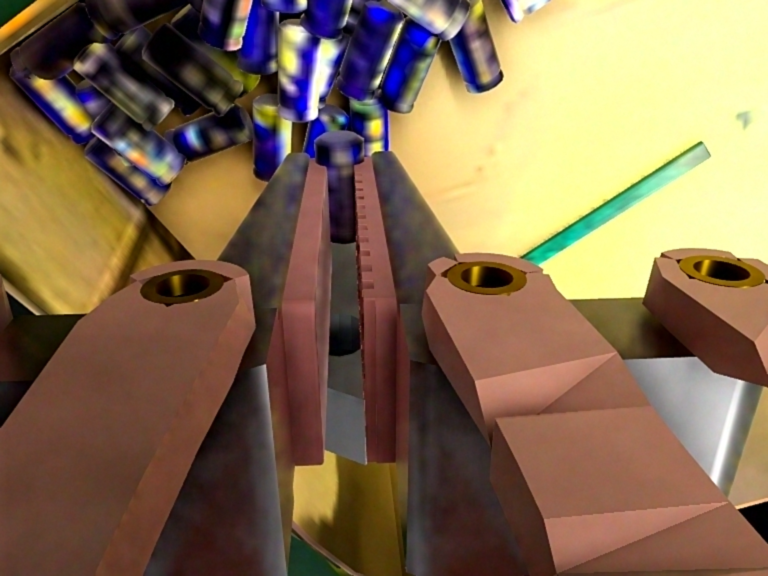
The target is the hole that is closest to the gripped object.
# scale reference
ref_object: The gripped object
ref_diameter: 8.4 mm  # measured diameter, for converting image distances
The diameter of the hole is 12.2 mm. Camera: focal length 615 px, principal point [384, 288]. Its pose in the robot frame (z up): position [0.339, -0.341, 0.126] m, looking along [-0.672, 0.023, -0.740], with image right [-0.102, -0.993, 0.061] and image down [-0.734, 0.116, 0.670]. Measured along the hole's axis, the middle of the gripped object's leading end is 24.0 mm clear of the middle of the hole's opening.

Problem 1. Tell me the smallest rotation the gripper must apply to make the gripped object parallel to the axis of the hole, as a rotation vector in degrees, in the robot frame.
[-1, -10, -1]

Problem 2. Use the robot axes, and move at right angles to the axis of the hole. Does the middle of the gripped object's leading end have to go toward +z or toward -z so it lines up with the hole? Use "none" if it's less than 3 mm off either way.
none

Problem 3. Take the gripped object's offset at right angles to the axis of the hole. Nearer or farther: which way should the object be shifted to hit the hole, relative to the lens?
Nearer

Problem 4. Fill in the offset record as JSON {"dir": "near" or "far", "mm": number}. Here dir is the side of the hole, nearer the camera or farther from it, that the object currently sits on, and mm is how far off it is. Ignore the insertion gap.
{"dir": "far", "mm": 1.6}

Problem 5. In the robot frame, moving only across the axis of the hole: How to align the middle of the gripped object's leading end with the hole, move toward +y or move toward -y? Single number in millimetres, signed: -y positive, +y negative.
-1.9

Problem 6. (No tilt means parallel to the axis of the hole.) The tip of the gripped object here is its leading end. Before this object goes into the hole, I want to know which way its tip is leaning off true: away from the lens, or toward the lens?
Toward the lens

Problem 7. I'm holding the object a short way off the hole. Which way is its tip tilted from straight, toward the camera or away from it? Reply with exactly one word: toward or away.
toward
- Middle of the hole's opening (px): [338, 334]
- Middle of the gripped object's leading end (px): [344, 235]
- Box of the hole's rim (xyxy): [309, 313, 368, 356]
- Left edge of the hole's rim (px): [308, 335]
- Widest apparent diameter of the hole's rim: 59 px
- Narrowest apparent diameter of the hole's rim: 42 px
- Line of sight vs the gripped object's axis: 63°
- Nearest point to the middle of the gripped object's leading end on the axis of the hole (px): [333, 241]
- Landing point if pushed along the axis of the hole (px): [347, 328]
